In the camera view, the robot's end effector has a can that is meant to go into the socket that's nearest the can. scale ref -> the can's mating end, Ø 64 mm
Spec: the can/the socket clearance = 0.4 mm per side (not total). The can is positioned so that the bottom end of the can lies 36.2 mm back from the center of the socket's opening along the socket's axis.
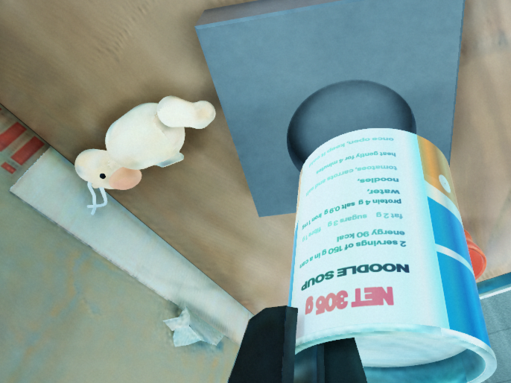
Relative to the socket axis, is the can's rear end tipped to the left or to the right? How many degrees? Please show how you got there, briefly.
Leading end at (372, 184)
50 mm back along its center line: (379, 289)
If it were straight, that would be at (390, 276)
The difference has a component of 13.2 px to the left
At about 2.9 px/mm, that's 13.2 / 2.9 = 4.6 mm
Its rear end leans asin(4.6 / 50) = 5° that way, so its leading end points to the right
=> 5 degrees left
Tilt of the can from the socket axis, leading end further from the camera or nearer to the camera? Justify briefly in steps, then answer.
Leading end at (372, 184)
50 mm back along its center line: (379, 289)
If it were straight, that would be at (390, 276)
The difference has a component of 12.8 px further from the camera
At about 1.74 px/mm, that's 12.8 / 1.74 = 7.4 mm
Its rear end leans asin(7.4 / 50) = 9° that way, so its leading end points nearer to the camera
=> nearer
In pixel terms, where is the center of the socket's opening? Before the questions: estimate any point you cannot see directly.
(351, 141)
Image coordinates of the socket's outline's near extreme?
(340, 81)
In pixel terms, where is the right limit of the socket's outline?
(416, 128)
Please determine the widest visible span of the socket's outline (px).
131
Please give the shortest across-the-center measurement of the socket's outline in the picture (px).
109
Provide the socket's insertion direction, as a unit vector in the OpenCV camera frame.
[0.00, -0.67, 0.74]
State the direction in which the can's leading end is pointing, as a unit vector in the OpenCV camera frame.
[0.05, -0.78, 0.62]
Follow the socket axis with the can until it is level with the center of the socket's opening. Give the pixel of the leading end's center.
(364, 139)
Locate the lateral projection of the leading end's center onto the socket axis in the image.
(357, 186)
